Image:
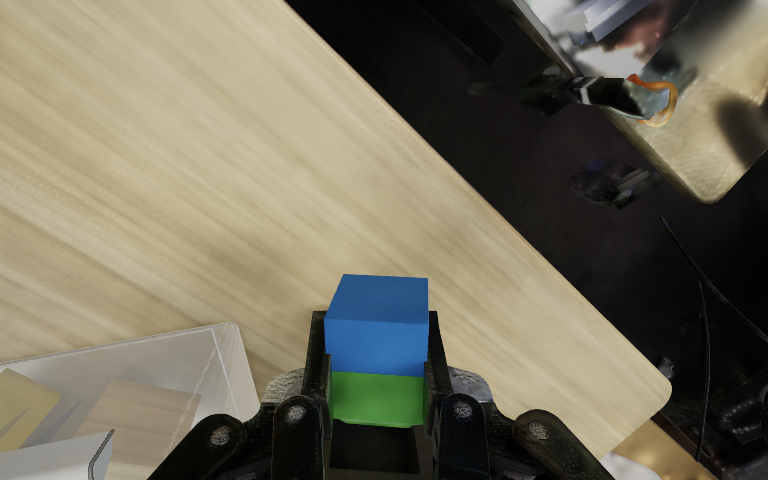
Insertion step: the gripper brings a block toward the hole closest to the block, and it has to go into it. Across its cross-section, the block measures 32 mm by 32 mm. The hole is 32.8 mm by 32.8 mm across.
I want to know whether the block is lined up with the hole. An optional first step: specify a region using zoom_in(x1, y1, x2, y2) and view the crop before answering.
zoom_in(230, 210, 500, 480)
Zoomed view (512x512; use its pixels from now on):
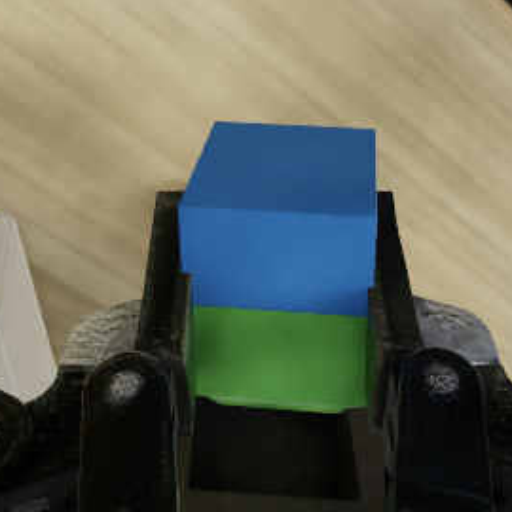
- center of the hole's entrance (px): (273, 425)
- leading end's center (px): (285, 358)
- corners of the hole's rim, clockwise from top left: (199, 360), (342, 373), (361, 501), (187, 488)
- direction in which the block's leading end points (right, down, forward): [-0.01, 0.94, 0.35]
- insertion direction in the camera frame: [-0.15, 0.93, 0.34]
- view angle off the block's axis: 48°
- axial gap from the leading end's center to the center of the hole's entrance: 17.7 mm
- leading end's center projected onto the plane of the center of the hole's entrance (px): (272, 426)
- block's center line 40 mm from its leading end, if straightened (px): (317, 181)
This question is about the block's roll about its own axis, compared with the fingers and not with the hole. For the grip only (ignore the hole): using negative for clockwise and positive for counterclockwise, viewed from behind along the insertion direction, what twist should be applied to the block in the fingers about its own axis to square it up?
7°
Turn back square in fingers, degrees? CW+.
-7°
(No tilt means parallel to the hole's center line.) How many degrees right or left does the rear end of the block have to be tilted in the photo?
8° right.
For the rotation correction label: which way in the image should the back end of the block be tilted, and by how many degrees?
Right, 8°
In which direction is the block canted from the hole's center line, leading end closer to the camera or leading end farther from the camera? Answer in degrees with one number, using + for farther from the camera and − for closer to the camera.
+2
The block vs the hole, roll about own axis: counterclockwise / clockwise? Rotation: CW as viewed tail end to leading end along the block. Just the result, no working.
clockwise
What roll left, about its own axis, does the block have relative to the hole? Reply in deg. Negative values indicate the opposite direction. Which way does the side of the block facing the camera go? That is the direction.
+8
